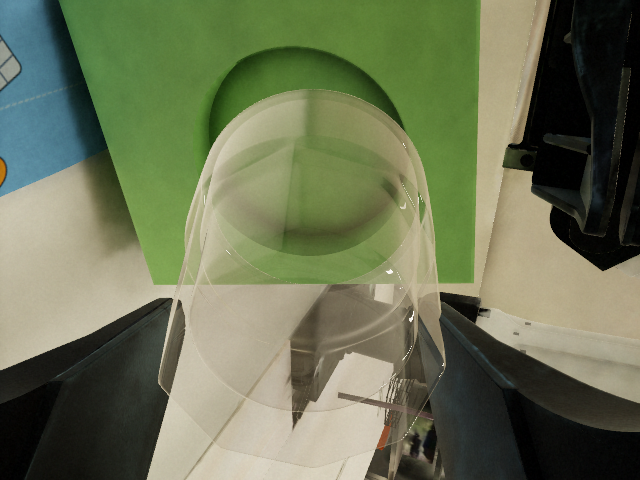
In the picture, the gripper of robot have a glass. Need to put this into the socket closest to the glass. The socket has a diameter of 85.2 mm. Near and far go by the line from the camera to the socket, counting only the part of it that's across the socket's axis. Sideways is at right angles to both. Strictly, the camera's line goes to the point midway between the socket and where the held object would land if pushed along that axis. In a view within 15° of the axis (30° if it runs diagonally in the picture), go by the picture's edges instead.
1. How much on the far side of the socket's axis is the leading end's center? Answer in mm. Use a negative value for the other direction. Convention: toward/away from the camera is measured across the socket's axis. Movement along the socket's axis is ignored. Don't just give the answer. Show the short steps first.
Leading end at x=314, y=200, socket at x=297, y=162
Gap along the axis ≈ 10.7 mm
Pushed straight in, it lands at x=318, y=188
Its miss has a component of 14.3 px away from the camera
Scale that way ≈ 2.32 px/mm
Offset = 14.3 / 2.32 = 6.2 mm
Answer: +6.2
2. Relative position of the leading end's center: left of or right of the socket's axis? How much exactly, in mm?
12.0 mm right
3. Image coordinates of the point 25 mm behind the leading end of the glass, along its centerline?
x=311, y=232
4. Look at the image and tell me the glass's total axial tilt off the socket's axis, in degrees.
8
